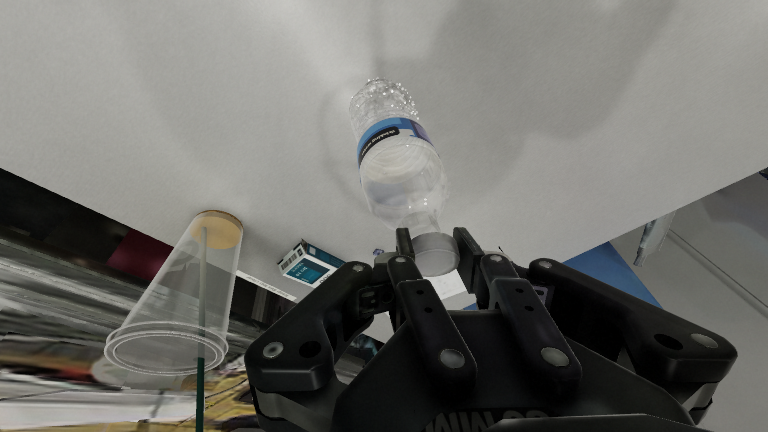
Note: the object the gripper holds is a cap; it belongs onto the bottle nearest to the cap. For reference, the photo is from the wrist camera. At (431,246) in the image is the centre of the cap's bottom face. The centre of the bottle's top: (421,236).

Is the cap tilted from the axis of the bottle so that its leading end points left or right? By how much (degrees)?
8° right
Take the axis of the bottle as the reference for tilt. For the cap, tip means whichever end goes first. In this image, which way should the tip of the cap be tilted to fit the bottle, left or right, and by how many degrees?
Left, 8 degrees
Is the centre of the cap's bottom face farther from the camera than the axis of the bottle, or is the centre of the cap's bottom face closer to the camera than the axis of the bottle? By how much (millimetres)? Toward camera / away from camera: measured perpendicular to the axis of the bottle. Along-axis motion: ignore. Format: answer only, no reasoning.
3 mm farther
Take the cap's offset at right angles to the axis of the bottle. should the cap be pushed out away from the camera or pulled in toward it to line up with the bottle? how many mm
pulled in toward the camera, 3 mm
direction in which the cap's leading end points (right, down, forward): [-0.02, -0.76, 0.65]
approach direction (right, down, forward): [-0.14, -0.67, 0.73]
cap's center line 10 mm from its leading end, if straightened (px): (435,260)
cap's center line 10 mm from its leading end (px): (433,261)
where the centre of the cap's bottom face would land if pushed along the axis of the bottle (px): (427,237)
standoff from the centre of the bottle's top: 7 mm
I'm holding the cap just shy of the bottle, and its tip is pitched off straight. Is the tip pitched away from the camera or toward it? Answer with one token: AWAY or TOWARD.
TOWARD
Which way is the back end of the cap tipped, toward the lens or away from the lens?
Away from the lens
